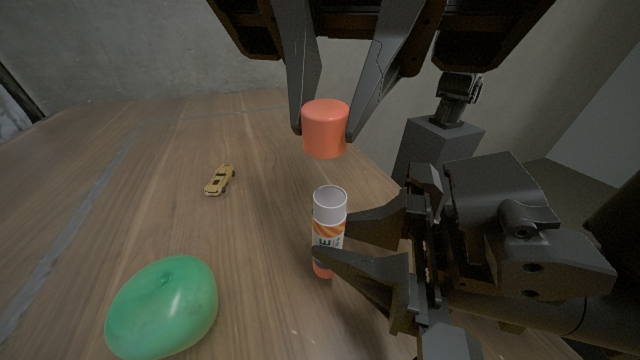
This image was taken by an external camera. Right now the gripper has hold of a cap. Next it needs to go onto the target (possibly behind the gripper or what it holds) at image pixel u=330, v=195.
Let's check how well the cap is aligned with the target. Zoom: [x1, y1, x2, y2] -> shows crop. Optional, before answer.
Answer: [240, 90, 400, 250]
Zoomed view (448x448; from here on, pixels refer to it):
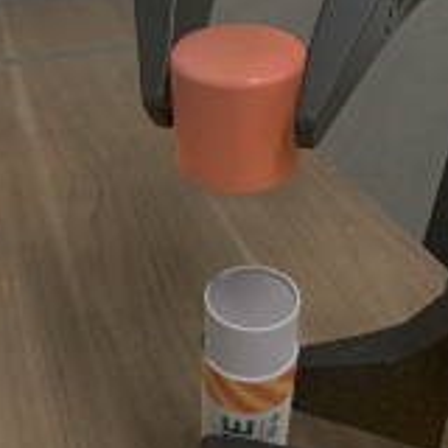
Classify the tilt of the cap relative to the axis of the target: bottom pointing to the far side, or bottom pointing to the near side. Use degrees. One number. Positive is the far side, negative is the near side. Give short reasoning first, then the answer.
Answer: Bottom at (238, 156)
20 mm back along its center line: (238, 72)
If it were straight, that would be at (240, 68)
The difference has a component of 3.5 px to the near side
At about 1.84 px/mm, that's 3.5 / 1.84 = 1.9 mm
Its tail end leans asin(1.9 / 20) = 5° that way, so its bottom points to the far side
So: 5
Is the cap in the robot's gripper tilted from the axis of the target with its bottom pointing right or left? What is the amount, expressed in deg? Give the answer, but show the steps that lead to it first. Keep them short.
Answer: Bottom at (238, 156)
20 mm back along its center line: (238, 72)
If it were straight, that would be at (240, 68)
The difference has a component of 2.0 px left
At about 4.96 px/mm, that's 2.0 / 4.96 = 0.4 mm
Its tail end leans asin(0.4 / 20) = 1° that way, so its bottom points right
So: 1 degree right
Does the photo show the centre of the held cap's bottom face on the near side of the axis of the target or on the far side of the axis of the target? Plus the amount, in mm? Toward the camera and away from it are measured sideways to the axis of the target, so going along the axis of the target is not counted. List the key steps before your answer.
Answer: Bottom at (238, 156), target at (252, 295)
Gap along the axis ≈ 36.9 mm
Pushed straight on, it lands at (234, 280)
Its miss has a component of 14.4 px to the far side
Scale that way ≈ 2.56 px/mm
Offset = 14.4 / 2.56 = 5.6 mm
So: 5.6 mm to the far side
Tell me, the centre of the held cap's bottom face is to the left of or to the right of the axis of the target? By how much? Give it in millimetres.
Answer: 4.8 mm left
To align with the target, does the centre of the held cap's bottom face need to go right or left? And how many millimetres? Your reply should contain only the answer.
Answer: 4.8 mm right
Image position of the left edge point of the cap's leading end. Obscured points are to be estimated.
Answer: (177, 155)
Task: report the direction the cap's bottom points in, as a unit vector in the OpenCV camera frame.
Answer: [0.02, 0.72, 0.69]
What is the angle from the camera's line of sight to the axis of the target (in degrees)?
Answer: 48
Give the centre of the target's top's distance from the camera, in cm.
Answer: 14.7 cm
